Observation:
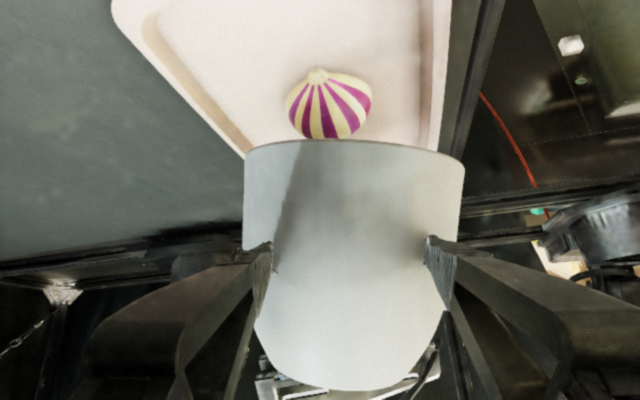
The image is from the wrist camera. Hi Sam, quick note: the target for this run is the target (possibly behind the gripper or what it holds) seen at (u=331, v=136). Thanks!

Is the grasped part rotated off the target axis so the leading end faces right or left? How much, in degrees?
9° right
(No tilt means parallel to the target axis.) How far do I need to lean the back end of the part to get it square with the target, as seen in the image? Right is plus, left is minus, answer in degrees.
9°
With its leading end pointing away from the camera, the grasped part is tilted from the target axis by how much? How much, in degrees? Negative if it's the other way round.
-16
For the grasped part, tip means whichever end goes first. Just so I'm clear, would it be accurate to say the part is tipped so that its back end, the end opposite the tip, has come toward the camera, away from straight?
No
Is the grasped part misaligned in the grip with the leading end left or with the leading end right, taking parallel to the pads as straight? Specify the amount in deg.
6° right
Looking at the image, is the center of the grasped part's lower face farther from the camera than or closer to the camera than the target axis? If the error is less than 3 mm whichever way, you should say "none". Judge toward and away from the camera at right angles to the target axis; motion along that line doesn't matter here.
none
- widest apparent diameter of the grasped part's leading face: 219 px
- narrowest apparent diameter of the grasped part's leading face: 49 px
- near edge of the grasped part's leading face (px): [345, 135]
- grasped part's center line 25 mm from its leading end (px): [348, 209]
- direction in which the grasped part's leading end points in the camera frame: [0.08, -0.99, 0.12]
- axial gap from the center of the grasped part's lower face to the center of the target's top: 23.1 mm
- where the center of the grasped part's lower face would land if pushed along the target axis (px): [347, 134]
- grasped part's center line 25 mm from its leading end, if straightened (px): [355, 206]
